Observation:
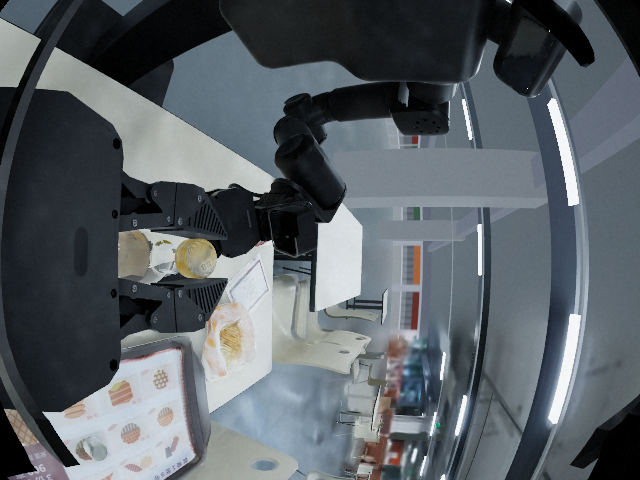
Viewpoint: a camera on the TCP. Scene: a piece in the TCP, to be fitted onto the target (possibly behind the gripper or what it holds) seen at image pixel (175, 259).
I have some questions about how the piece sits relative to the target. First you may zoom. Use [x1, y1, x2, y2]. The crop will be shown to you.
[130, 210, 230, 310]
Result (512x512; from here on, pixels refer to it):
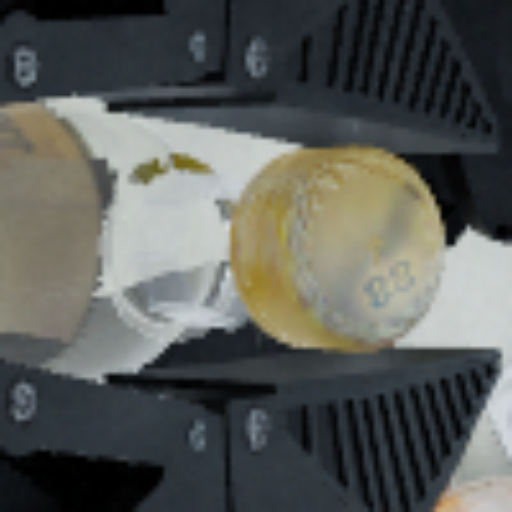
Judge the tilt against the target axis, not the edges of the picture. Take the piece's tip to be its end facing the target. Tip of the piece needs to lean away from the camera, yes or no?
No
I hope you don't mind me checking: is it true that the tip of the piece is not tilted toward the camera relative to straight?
Yes
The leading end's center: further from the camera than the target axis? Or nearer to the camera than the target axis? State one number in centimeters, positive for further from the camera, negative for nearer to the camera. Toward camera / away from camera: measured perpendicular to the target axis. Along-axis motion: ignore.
-0.01
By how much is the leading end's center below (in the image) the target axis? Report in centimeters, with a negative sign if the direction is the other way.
-0.10
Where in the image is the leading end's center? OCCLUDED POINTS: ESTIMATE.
x=310, y=248
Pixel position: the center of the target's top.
x=231, y=251
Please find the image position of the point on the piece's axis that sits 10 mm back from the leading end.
x=346, y=248
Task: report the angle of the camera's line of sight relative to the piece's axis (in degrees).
33.2
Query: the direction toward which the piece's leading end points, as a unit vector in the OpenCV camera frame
[-0.87, 0.04, 0.49]
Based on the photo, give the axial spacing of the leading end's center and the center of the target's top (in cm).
1.91
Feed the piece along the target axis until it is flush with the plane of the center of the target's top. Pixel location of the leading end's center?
x=230, y=245
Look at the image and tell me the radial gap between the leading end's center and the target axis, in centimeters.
0.10
